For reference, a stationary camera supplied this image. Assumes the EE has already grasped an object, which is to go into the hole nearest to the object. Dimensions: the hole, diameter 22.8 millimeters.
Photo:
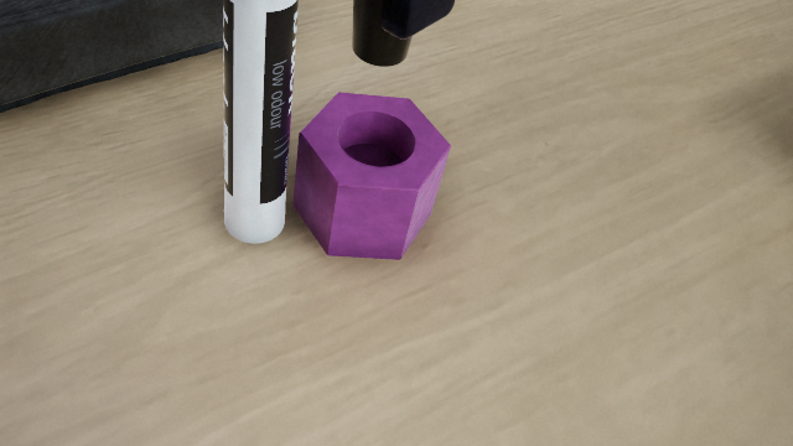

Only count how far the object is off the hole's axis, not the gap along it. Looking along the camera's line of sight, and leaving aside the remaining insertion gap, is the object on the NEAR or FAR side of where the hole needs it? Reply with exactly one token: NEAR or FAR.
FAR
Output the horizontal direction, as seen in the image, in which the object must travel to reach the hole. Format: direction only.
right
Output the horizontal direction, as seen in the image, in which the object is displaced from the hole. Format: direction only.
left
